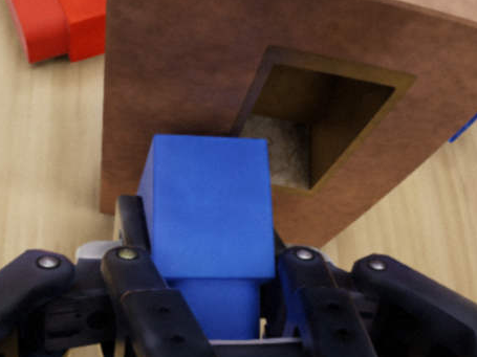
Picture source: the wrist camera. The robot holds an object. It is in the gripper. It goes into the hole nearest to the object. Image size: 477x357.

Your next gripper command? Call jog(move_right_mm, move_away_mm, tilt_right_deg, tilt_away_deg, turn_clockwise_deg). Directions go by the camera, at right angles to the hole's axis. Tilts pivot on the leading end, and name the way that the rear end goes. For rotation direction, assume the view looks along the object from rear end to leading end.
jog(31.1, -20.3, -7, -6, -1)
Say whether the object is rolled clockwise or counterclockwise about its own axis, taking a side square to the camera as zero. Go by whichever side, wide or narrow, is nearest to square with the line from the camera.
clockwise
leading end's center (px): [191, 176]
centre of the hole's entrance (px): [296, 138]
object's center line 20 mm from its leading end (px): [191, 237]
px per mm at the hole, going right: 3.4
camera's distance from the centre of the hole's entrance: 15.8 cm
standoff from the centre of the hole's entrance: 5 mm
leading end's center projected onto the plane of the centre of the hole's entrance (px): [192, 163]
